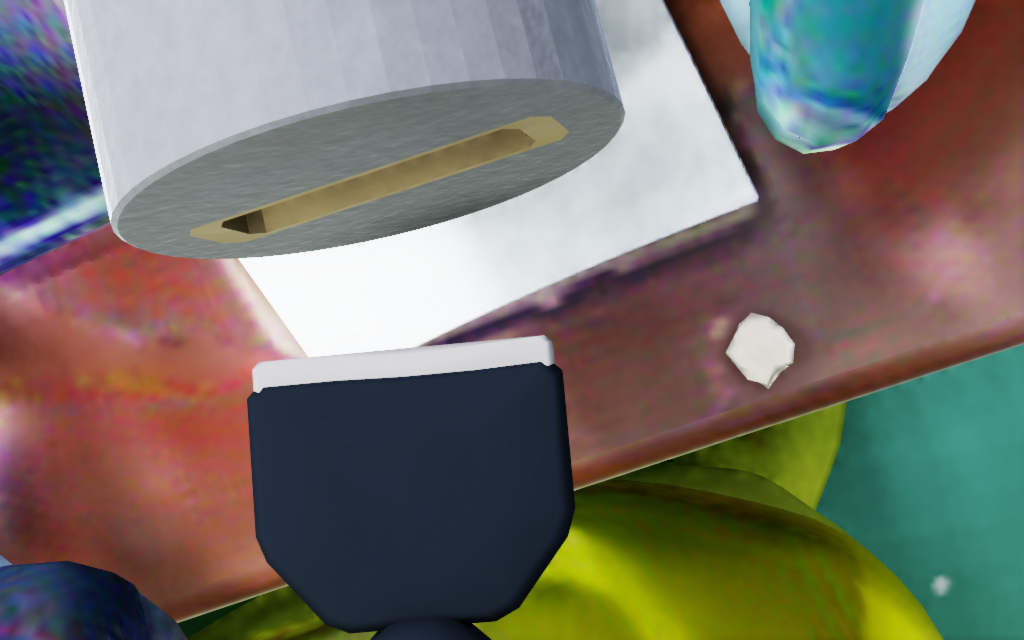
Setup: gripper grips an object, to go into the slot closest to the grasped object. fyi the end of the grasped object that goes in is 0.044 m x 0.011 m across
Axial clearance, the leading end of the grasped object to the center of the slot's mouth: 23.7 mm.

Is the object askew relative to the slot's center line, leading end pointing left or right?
Right

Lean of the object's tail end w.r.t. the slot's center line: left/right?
Left

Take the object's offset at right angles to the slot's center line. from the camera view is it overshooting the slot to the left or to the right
to the left
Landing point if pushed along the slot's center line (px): [366, 191]

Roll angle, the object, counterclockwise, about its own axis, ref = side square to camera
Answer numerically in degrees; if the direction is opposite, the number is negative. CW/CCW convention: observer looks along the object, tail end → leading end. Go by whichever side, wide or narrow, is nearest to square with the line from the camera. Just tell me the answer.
8
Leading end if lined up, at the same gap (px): [415, 345]
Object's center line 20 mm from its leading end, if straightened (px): [437, 489]
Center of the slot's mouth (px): [376, 184]

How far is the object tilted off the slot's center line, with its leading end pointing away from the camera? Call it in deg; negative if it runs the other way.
-1
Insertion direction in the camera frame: [-0.24, -0.96, 0.12]
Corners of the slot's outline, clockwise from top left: [212, 225], [514, 125], [540, 143], [257, 235]

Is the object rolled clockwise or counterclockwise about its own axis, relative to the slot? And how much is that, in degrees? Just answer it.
14° clockwise
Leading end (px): [404, 350]

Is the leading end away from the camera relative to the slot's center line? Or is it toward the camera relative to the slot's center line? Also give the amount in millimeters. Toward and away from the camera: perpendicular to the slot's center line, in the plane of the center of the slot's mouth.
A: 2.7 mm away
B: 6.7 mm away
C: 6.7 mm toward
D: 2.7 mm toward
A
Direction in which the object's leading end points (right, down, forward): [-0.09, -0.99, 0.11]
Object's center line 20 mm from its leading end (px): [415, 492]
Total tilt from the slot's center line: 9°
